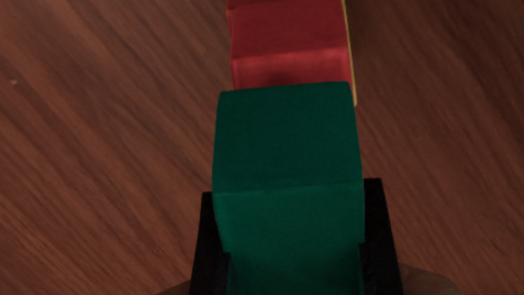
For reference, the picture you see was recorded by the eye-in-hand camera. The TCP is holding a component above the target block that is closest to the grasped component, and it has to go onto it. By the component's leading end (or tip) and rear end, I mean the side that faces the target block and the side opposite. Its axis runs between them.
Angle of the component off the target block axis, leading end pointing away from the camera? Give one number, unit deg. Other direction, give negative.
-8
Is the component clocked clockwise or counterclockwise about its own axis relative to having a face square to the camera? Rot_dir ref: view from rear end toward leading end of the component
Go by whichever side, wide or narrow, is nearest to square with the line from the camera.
Counterclockwise
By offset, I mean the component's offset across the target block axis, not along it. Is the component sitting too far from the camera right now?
No
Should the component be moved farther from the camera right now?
Yes
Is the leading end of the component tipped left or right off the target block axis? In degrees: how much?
Left, 1°
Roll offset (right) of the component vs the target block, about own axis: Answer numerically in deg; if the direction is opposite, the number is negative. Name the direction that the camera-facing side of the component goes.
1
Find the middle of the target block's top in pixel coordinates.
(300, 153)
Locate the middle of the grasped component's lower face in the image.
(294, 174)
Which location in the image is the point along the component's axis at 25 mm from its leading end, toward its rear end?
(298, 265)
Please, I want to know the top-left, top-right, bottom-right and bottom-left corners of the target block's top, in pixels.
(225, 60), (351, 48), (365, 232), (258, 241)
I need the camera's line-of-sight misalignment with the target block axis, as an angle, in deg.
40°
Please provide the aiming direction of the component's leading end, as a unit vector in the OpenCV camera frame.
[-0.03, -0.62, 0.79]
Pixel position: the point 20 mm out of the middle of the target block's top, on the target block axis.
(303, 209)
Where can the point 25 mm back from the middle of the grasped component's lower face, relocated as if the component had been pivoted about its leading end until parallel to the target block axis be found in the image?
(296, 254)
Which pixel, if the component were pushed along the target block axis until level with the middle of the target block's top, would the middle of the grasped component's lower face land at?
(293, 147)
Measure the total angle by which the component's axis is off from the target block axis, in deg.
8°
